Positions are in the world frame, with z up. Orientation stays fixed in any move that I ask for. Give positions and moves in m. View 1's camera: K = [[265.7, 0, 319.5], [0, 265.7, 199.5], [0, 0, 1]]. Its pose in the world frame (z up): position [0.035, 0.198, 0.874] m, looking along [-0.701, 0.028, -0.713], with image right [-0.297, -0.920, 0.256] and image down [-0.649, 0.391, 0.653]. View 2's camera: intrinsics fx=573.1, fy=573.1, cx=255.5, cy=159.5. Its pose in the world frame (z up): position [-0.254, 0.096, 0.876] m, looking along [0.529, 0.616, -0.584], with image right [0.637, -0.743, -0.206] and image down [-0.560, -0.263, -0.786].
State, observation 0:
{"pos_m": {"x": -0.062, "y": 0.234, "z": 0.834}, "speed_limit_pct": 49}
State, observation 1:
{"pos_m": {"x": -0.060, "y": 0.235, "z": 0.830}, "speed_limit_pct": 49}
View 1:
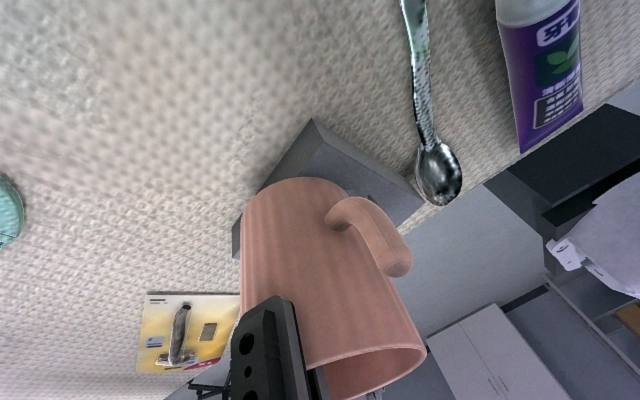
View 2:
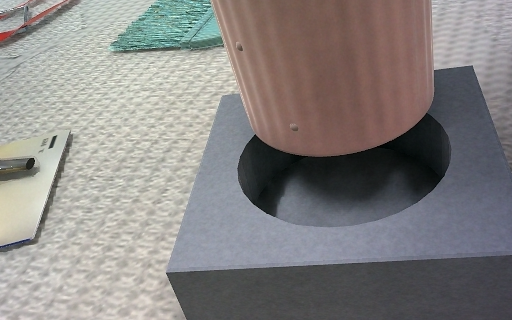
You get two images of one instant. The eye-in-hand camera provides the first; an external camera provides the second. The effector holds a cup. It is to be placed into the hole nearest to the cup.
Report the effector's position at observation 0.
{"x": -0.062, "y": 0.234, "z": 0.834}
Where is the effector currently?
{"x": -0.060, "y": 0.235, "z": 0.830}
